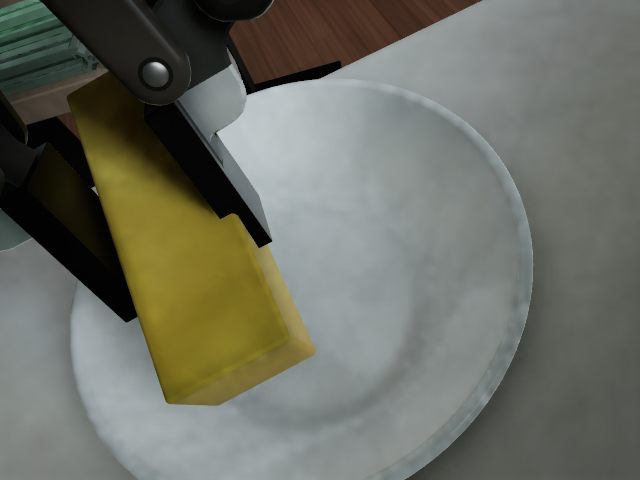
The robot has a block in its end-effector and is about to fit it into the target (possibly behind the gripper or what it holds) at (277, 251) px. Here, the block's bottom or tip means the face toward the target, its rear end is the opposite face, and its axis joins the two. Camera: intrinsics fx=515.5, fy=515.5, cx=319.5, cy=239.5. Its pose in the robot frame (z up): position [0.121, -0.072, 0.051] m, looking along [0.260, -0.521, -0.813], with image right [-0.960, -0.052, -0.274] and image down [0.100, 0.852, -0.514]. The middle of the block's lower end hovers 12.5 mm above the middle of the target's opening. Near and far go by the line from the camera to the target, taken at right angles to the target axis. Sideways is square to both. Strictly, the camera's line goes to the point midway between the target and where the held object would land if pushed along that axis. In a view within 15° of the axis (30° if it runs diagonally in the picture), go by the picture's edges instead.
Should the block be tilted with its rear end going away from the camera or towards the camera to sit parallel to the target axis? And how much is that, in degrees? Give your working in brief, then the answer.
If it were straight, the block would be seen about 43° from end-on
It's seen about 30° from end-on
Its rear end leans 43 - 30 = 13° towards the camera, so its bottom points away from the camera
Final answer: Away, 13°
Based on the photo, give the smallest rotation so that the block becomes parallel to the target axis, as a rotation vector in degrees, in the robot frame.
[15, 3, 0]
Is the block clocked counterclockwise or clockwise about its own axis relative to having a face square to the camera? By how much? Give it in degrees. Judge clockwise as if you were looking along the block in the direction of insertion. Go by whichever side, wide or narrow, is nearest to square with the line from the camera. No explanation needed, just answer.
Clockwise, 30°
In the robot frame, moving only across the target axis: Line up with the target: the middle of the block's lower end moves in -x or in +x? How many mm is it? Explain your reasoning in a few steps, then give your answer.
Move right ≈ 12.5 mm, along [-0.78, -0.62, 0.00]
Move away from the camera ≈ -8.6 mm, along [0.62, -0.78, 0.00]
x: 12.5 × -0.78 + -8.6 × 0.62 = -15.1 mm
Final answer: -x, 15.1 mm
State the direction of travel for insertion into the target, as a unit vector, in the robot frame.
[0.00, 0.00, -1.00]
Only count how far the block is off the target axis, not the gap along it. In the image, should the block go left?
No
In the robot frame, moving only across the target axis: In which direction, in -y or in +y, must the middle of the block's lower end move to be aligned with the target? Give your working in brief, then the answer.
Move right ≈ 12.5 mm, along [-0.78, -0.62, 0.00]
Move away from the camera ≈ -8.6 mm, along [0.62, -0.78, 0.00]
y: 12.5 × -0.62 + -8.6 × -0.78 = -1.0 mm
Final answer: -y
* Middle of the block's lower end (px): (208, 238)
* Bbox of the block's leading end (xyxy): [121, 98, 319, 407]
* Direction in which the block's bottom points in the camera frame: [0.22, 0.29, 0.93]
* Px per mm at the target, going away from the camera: 2.8
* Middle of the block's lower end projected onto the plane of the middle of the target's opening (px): (228, 260)
